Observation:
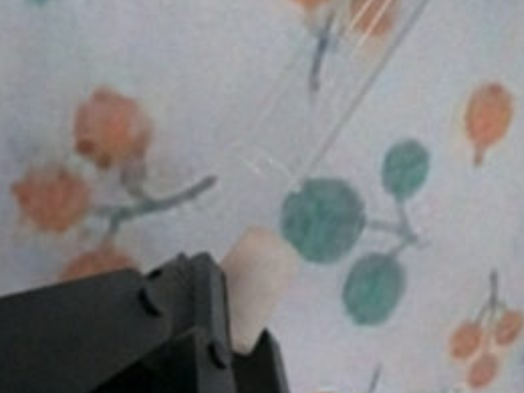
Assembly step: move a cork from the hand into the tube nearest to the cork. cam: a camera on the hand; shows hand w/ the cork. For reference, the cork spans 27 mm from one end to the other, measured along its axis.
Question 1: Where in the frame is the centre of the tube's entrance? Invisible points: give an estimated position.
x=265, y=169

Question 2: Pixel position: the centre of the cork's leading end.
x=273, y=245

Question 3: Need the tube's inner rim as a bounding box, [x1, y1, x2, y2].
[235, 147, 295, 190]

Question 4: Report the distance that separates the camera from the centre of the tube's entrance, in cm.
13.8 cm

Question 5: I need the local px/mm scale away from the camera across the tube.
0.9

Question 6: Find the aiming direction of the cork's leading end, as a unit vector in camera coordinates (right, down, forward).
[0.55, -0.79, 0.27]

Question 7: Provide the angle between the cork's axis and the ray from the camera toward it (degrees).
67 deg

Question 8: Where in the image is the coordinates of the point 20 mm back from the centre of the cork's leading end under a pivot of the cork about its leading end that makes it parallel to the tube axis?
x=229, y=310

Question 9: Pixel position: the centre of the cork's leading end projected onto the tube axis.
x=235, y=213

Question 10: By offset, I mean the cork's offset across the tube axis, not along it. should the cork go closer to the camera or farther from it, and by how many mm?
closer to the camera, 9.5 mm

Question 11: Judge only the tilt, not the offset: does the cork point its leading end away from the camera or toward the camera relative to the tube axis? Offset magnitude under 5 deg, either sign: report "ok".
Away

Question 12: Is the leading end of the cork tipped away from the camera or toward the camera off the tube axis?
Away

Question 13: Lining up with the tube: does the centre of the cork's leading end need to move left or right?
Left

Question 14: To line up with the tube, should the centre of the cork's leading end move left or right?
Left
